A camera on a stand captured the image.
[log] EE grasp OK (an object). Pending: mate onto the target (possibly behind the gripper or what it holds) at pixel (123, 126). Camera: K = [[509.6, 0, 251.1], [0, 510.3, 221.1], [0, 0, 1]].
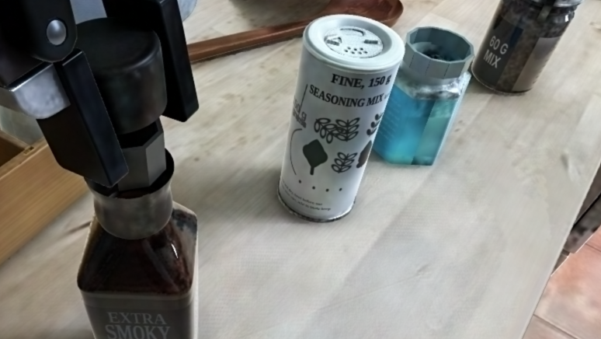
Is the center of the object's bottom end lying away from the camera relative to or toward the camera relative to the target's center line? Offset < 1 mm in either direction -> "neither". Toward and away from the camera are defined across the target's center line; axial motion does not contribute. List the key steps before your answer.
Bottom at (118, 103), target at (123, 126)
Gap along the axis ≈ 3.4 mm
Pushed straight on, it lands at (120, 113)
Its miss has a component of 14.0 px away from the camera
Scale that way ≈ 2.27 px/mm
Offset = 14.0 / 2.27 = 6.2 mm
Final answer: Away

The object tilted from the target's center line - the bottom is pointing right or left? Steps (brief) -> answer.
Bottom at (118, 103)
10 mm back along its center line: (111, 72)
If it were straight, that would be at (114, 71)
The difference has a component of 3.1 px left
At about 3.91 px/mm, that's 3.1 / 3.91 = 0.8 mm
Its top leans asin(0.8 / 10) = 5° that way, so its bottom points right
Final answer: Right

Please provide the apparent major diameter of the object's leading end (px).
98 px

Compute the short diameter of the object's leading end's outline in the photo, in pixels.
58 px

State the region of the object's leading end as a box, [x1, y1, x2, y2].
[69, 75, 167, 135]
